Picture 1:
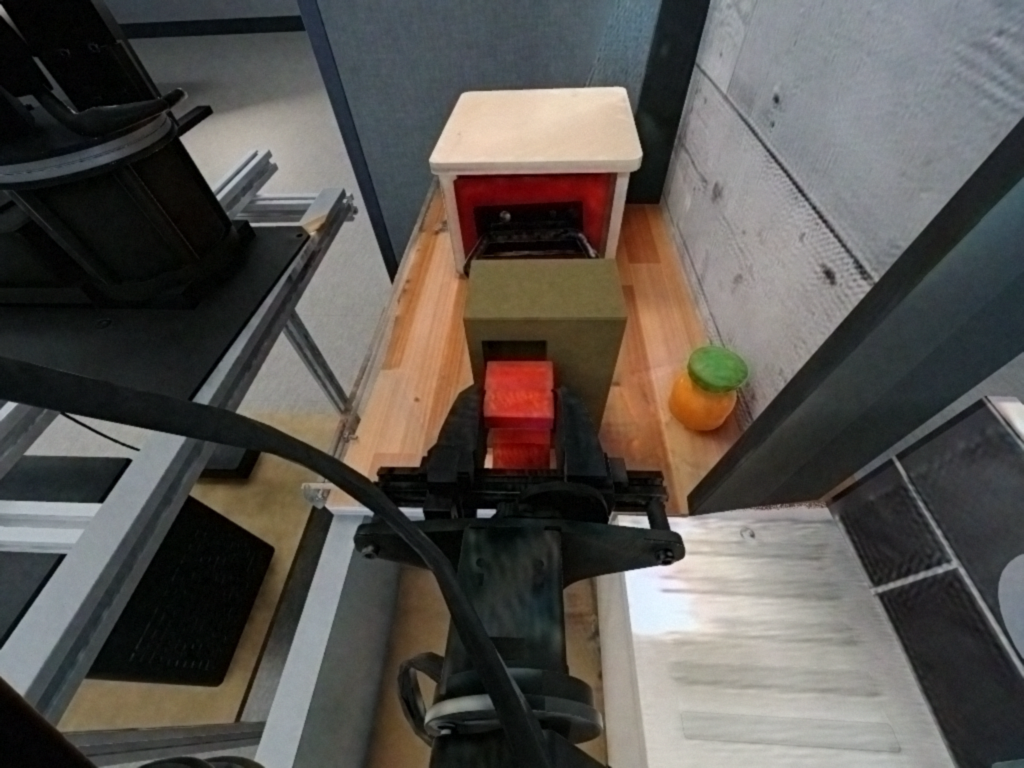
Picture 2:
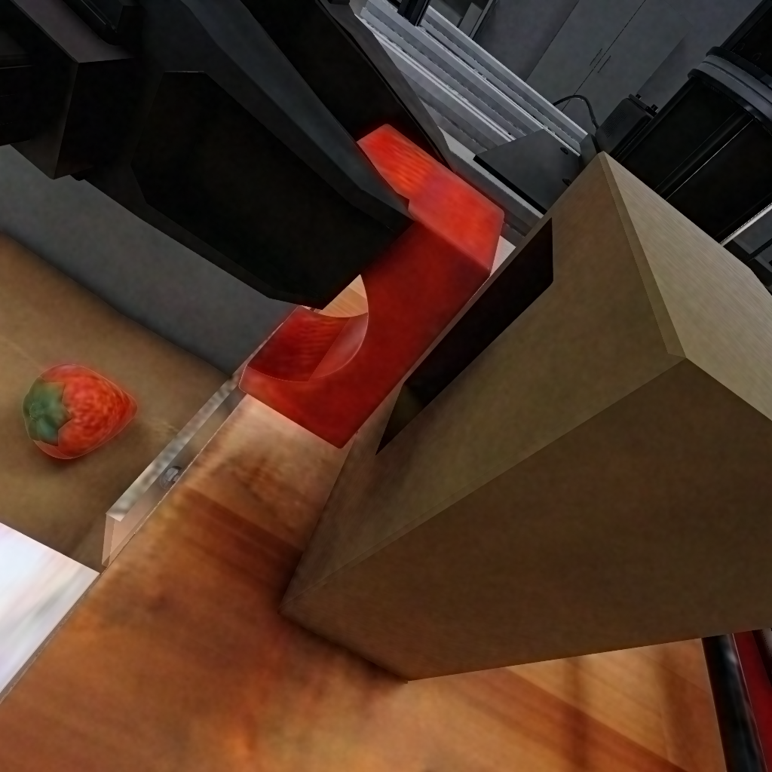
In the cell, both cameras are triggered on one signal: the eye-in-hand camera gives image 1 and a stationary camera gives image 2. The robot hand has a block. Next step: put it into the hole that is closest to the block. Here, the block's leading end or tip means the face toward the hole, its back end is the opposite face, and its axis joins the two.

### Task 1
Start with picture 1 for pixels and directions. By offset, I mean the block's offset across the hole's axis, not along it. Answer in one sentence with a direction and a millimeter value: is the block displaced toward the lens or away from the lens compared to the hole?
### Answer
It is displaced 2.8 mm away from the lens.
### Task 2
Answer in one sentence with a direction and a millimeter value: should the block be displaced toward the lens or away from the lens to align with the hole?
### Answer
It should be displaced 2.8 mm toward the lens.
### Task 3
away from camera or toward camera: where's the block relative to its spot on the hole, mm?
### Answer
away from camera, 2.8 mm
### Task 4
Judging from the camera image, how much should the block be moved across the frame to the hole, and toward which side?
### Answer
2.8 mm toward the left
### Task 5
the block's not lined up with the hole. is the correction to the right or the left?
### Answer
to the left
